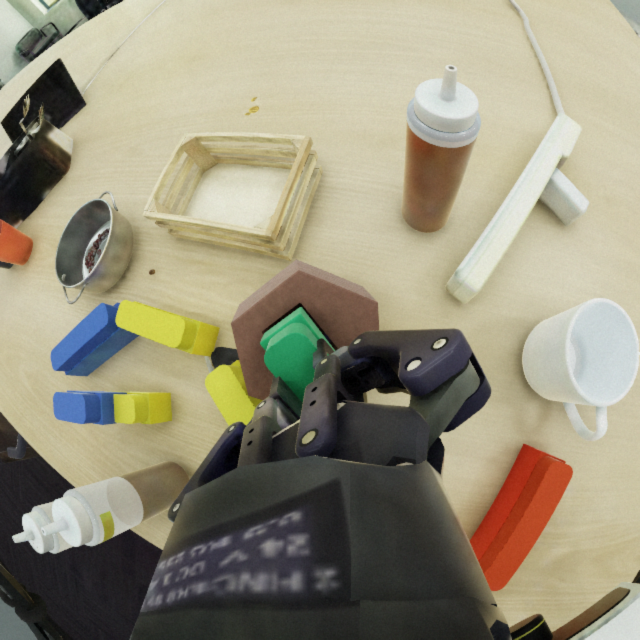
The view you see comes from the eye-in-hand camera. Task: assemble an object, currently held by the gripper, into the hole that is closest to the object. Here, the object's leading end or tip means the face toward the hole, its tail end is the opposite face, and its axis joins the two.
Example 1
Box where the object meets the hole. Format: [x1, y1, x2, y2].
[240, 250, 400, 410]
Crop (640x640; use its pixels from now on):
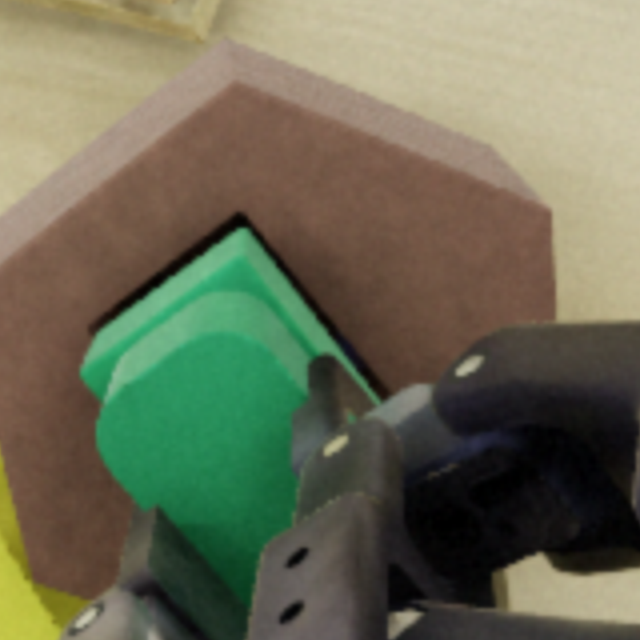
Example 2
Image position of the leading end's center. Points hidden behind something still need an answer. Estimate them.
(283, 428)
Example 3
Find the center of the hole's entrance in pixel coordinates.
(280, 408)
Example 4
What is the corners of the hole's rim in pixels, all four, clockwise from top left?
(84, 328), (240, 209), (461, 480), (315, 580)
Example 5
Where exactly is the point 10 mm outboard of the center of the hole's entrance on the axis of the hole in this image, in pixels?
(284, 434)
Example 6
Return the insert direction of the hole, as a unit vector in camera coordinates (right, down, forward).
[-0.10, -0.34, 0.94]
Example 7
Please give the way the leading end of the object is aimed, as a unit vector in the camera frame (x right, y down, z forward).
[-0.04, -0.26, 0.97]
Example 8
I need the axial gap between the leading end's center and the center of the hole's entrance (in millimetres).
9.1 mm
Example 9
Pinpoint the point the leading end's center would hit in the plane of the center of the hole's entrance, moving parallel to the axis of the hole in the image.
(279, 404)
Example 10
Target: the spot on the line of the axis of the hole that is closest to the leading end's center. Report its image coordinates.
(284, 431)
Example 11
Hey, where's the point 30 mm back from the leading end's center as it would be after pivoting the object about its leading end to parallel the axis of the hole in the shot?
(299, 518)
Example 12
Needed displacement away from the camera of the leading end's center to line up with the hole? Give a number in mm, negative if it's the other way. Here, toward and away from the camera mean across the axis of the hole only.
+0.7
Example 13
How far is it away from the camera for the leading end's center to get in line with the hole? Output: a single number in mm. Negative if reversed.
+0.7
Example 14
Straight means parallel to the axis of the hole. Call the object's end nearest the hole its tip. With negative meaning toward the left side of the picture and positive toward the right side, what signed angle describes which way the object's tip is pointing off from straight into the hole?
+3°
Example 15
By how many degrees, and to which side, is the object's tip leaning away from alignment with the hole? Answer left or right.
3 degrees, right
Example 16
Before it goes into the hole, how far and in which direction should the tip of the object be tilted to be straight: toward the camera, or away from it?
5° toward the camera
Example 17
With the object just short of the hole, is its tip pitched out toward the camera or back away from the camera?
Back away from the camera
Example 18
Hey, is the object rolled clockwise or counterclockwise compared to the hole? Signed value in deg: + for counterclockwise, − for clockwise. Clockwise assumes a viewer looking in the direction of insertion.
-1
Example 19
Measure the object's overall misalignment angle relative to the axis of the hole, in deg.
6°
